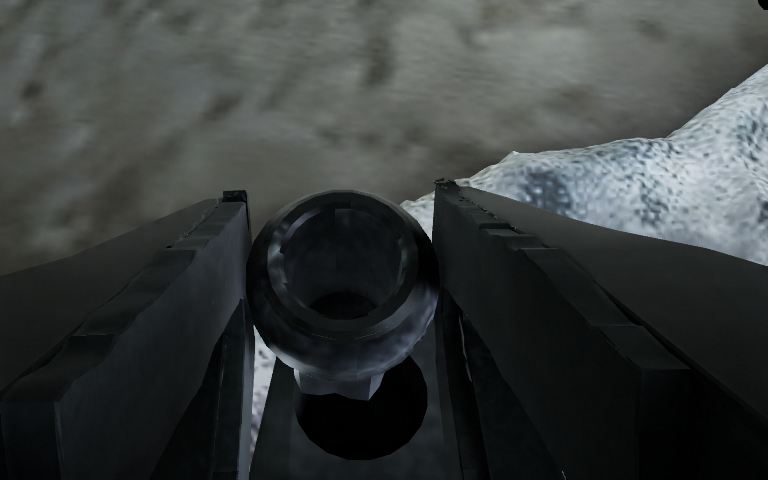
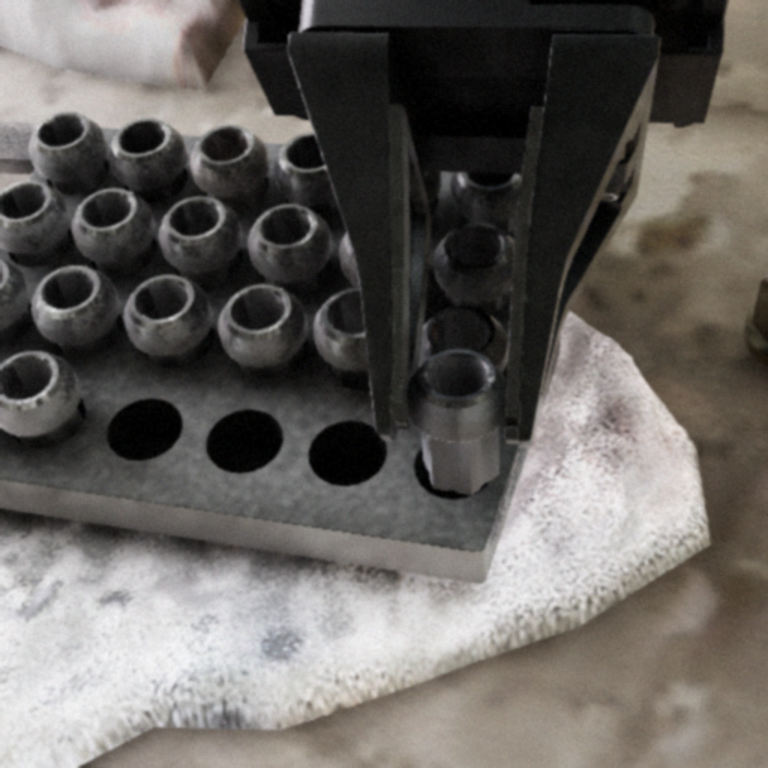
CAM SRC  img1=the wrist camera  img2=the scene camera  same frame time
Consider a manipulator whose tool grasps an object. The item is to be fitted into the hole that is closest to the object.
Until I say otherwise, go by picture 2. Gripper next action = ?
Swing the object's tail end 10° toward the camera, pivoting on its bottom. Shift the object 1.5 mm left and 5.2 mm away from the camera. Then slide it straight in.
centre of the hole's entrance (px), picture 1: x=360, y=395
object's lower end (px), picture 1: x=342, y=342
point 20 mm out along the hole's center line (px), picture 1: x=362, y=324
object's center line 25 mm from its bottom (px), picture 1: x=343, y=271
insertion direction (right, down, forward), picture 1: [-0.04, 0.57, 0.82]
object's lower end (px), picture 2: x=461, y=468
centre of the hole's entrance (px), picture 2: x=454, y=465
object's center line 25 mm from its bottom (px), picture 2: x=457, y=386
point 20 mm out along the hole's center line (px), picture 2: x=449, y=414
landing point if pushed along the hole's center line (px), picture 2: x=462, y=483
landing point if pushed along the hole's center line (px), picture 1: x=342, y=364
